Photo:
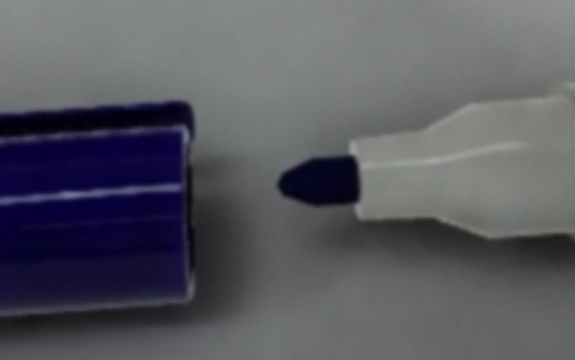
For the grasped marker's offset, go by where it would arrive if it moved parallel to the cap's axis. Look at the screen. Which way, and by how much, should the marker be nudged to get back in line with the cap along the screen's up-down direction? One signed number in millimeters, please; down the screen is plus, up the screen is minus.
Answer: +2 mm

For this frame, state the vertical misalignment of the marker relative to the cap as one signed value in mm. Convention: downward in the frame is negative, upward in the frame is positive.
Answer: +2 mm
